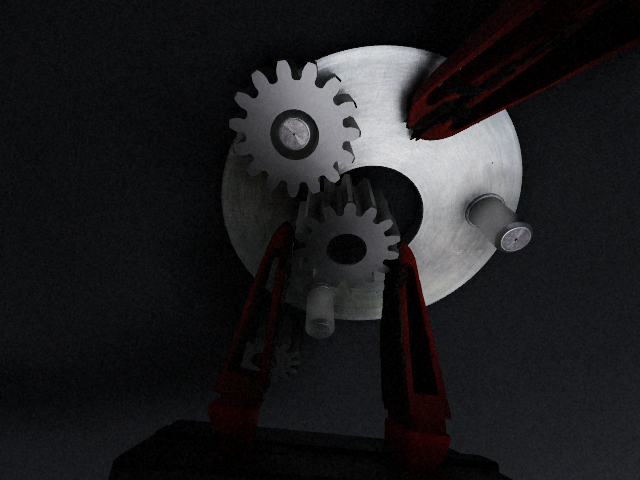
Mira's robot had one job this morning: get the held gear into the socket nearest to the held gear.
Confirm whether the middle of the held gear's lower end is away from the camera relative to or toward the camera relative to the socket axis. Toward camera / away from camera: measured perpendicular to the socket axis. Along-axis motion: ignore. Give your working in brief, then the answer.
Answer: Leading end at [343, 216], socket at [368, 219]
Gap along the axis ≈ 2.8 mm
Pushed straight in, it lands at [343, 214]
Its miss has a component of 10.3 px toward the camera
Scale that way ≈ 1.87 px/mm
Offset = 10.3 / 1.87 = 5.5 mm
=> toward

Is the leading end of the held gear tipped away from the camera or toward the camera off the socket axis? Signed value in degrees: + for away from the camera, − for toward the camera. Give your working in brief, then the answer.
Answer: Leading end at [343, 216]
20 mm back along its center line: [345, 242]
If it were straight, that would be at [347, 239]
The difference has a component of 2.3 px away from the camera
At about 2.1 px/mm, that's 2.3 / 2.1 = 1.1 mm
Its rear end leans asin(1.1 / 20) = 3° that way, so its leading end points toward the camera
=> -3
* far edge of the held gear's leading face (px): [352, 252]
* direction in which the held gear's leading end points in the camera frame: [0.03, -0.58, 0.81]
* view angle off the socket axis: 29°
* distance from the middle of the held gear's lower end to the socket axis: 12.1 mm
